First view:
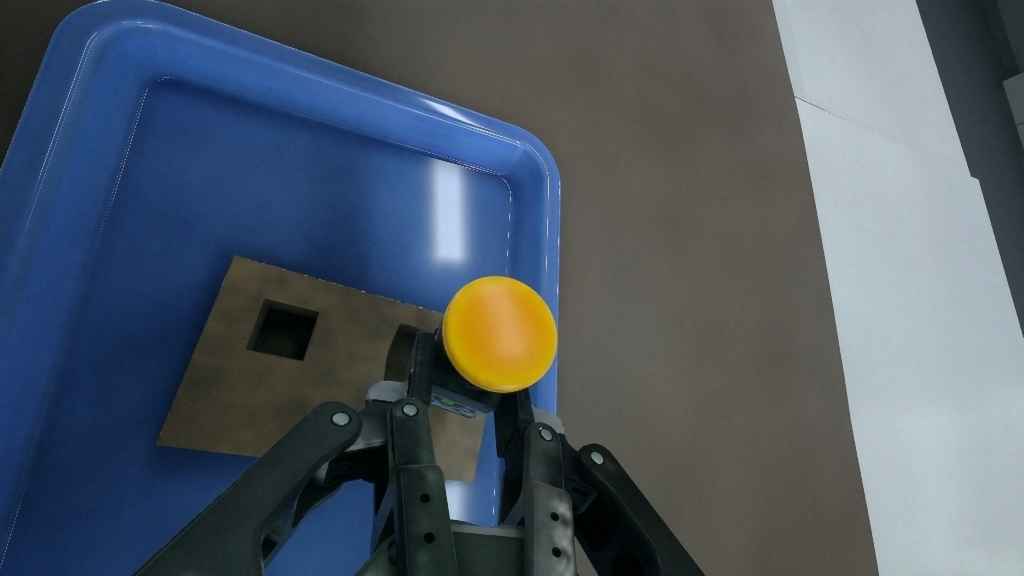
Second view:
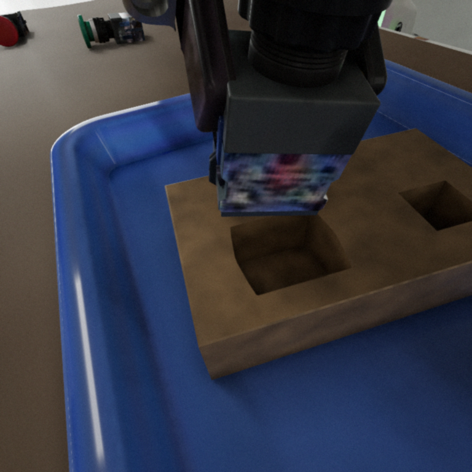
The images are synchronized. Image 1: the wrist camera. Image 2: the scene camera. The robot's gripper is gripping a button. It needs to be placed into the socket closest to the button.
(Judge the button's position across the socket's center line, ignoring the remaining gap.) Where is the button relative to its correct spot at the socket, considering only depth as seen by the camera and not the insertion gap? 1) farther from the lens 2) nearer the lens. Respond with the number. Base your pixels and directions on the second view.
1
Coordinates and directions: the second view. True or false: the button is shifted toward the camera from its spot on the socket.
False
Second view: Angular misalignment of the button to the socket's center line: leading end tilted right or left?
Left
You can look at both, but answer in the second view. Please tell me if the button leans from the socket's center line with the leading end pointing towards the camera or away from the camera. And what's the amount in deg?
6° away
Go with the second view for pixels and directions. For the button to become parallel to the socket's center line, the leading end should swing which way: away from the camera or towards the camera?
Towards
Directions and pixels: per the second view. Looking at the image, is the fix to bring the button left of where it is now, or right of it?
The fix is to bring it right.
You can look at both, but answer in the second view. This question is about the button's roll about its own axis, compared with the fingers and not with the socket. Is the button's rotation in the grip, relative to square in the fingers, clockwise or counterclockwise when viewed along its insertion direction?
Clockwise
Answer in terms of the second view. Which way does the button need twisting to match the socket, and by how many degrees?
Counterclockwise, 10°
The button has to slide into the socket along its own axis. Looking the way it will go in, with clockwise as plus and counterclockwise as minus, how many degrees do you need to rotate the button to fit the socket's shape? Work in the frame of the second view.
-10°
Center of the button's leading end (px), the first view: (450, 378)
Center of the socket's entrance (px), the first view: (425, 362)
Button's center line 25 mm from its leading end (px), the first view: (463, 366)
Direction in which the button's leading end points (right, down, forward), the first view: [-0.35, 0.39, 0.85]
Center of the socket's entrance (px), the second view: (286, 245)
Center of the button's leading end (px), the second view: (263, 182)
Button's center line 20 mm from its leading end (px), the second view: (276, 131)
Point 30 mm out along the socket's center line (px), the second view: (292, 183)
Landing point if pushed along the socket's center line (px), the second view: (263, 236)
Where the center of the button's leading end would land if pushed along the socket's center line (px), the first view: (434, 379)
